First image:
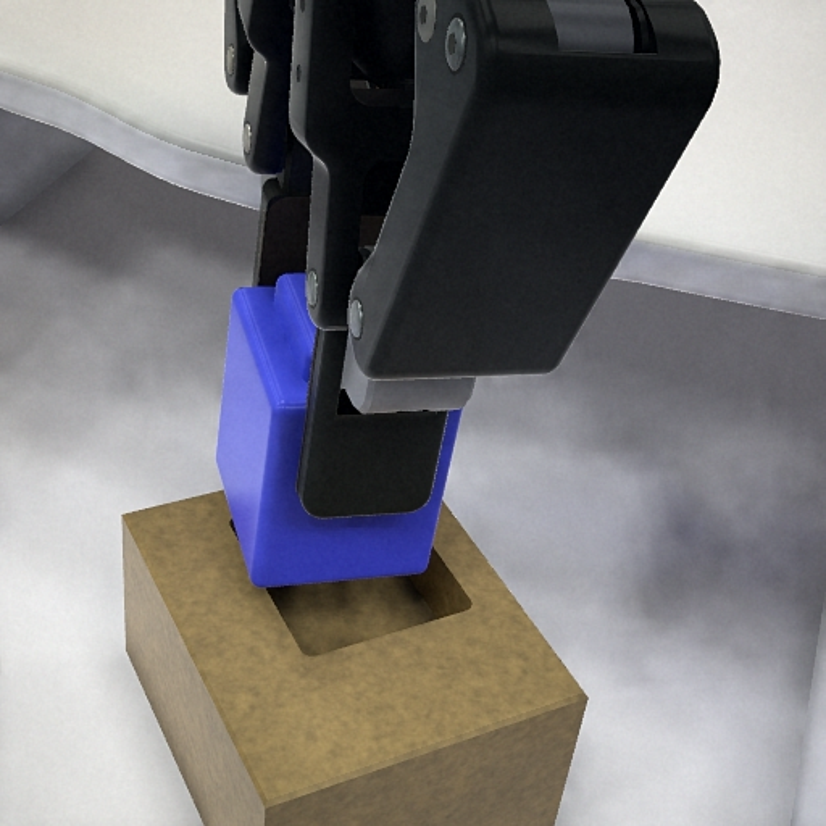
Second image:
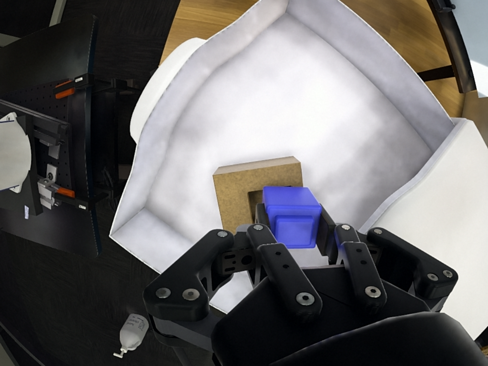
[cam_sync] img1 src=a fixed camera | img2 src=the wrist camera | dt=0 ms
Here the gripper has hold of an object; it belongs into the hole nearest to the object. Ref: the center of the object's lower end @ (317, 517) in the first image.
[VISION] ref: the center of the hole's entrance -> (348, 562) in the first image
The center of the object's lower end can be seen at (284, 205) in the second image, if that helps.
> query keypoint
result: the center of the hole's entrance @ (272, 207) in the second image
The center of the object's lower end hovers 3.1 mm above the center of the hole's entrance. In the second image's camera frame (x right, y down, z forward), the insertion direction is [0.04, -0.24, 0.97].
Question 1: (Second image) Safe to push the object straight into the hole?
No. Tilt the object's back end 4 degrees toward the camera, pivoting on its leading end. Turn it 10 degrees counterclockwise, as seen from its back end. Shift the object 10.0 mm left. Then guide it straight in.
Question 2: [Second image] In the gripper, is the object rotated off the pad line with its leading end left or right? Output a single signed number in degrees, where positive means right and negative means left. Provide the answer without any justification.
1
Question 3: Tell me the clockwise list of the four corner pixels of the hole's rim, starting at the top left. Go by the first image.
(226, 518), (385, 478), (476, 607), (305, 659)
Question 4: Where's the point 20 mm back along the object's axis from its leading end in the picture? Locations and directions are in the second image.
(288, 216)
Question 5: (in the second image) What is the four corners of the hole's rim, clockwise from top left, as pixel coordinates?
(246, 191), (292, 185), (296, 223), (252, 229)
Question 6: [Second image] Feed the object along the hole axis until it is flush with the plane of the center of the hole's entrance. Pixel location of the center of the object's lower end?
(284, 203)
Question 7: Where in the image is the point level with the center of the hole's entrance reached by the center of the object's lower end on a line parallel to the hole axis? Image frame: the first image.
(316, 530)
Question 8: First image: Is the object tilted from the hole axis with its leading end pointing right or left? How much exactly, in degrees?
3 degrees left
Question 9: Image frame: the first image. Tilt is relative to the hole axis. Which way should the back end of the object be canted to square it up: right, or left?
It should be canted left.
